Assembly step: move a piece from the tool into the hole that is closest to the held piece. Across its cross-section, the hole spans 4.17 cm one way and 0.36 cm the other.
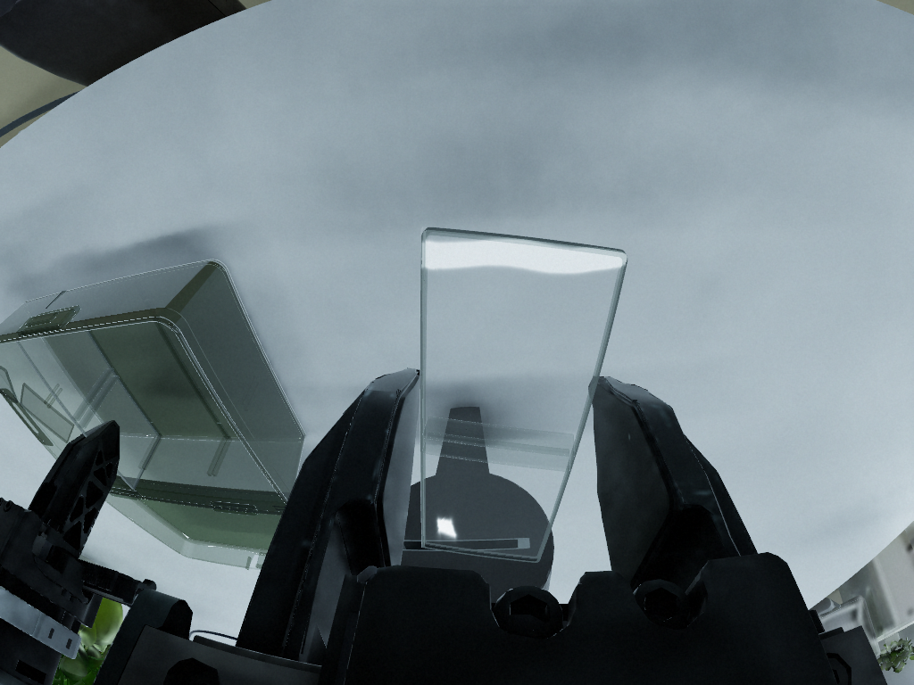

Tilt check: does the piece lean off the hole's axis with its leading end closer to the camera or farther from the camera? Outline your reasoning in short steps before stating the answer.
Leading end at (480, 554)
50 mm back along its center line: (496, 456)
If it were straight, that would be at (465, 474)
The difference has a component of 12.3 px farther from the camera
At about 3.15 px/mm, that's 12.3 / 3.15 = 3.9 mm
Its back end leans asin(3.9 / 50) = 4° that way, so its leading end points closer to the camera
So: Closer
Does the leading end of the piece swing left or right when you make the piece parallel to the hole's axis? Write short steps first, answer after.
Leading end at (480, 554)
50 mm back along its center line: (496, 456)
If it were straight, that would be at (465, 474)
The difference has a component of 34.9 px right
At about 3.9 px/mm, that's 34.9 / 3.9 = 8.9 mm
Its back end leans asin(8.9 / 50) = 10° that way, so its leading end points left
So: Right
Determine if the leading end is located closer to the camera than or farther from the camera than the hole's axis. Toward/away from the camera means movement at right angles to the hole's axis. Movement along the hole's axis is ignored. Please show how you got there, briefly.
Leading end at (480, 554), hole at (459, 545)
Gap along the axis ≈ 5.1 mm
Pushed straight in, it lands at (481, 560)
Its miss has a component of 19.1 px closer to the camera
Scale that way ≈ 2.49 px/mm
Offset = 19.1 / 2.49 = 7.7 mm
So: Closer
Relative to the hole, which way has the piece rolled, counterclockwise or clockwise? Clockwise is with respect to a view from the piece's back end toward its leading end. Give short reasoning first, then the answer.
Across its leading end, its midline runs from (423, 545) to (537, 560)
Matched to the hole, that would run from (422, 550) to (537, 555)
So it's rolled about 6° clockwise
So: Clockwise
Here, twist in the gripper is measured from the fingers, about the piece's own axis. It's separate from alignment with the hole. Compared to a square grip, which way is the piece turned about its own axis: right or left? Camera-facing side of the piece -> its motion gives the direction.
Left
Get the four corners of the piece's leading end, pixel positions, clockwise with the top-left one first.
(424, 543), (537, 558), (537, 563), (422, 548)
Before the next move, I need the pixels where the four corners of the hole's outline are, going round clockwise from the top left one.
(402, 540), (517, 539), (518, 548), (401, 549)
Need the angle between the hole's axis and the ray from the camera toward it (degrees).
26
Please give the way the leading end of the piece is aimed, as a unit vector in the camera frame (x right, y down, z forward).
[-0.05, 0.84, 0.54]
